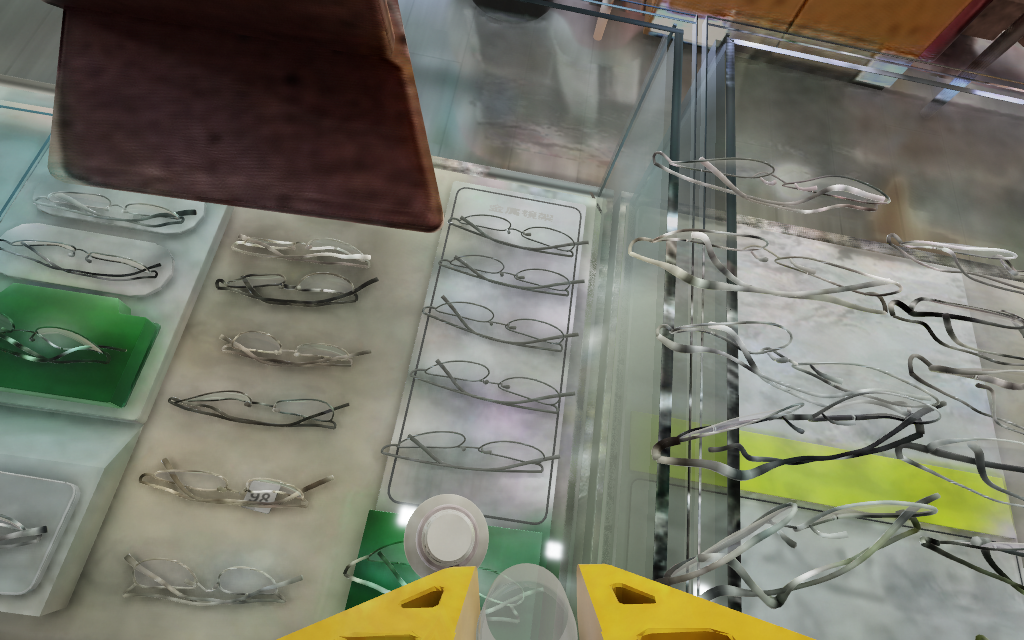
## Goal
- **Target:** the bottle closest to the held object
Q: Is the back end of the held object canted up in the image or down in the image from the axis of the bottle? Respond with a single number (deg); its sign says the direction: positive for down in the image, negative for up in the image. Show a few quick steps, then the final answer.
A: Bottom at [526, 608]
20 mm back along its center line: [526, 630]
If it were straight, that would be at [543, 621]
The difference has a component of 8.5 px down in the image
At about 7.03 px/mm, that's 8.5 / 7.03 = 1.2 mm
Its back end leans asin(1.2 / 20) = 3° that way, so its bottom points up in the image
Answer: 3

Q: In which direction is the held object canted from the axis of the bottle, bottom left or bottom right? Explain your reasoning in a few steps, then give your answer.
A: Bottom at [526, 608]
20 mm back along its center line: [526, 630]
If it were straight, that would be at [543, 621]
The difference has a component of 16.9 px left
At about 6.09 px/mm, that's 16.9 / 6.09 = 2.8 mm
Its back end leans asin(2.8 / 20) = 8° that way, so its bottom points right
Answer: Right

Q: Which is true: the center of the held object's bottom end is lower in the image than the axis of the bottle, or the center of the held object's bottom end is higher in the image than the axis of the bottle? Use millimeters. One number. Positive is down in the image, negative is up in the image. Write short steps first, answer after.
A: Bottom at [526, 608], bottle at [449, 536]
Gap along the axis ≈ 33.4 mm
Pushed straight on, it lands at [508, 594]
Its miss has a component of 57.9 px down in the image
Scale that way ≈ 4.27 px/mm
Offset = 57.9 / 4.27 = 13.6 mm
Answer: 13.6

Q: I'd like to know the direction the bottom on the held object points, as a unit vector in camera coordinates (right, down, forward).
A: [0.03, 0.33, 0.94]

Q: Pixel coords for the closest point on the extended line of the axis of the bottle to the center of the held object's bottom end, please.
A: [449, 534]
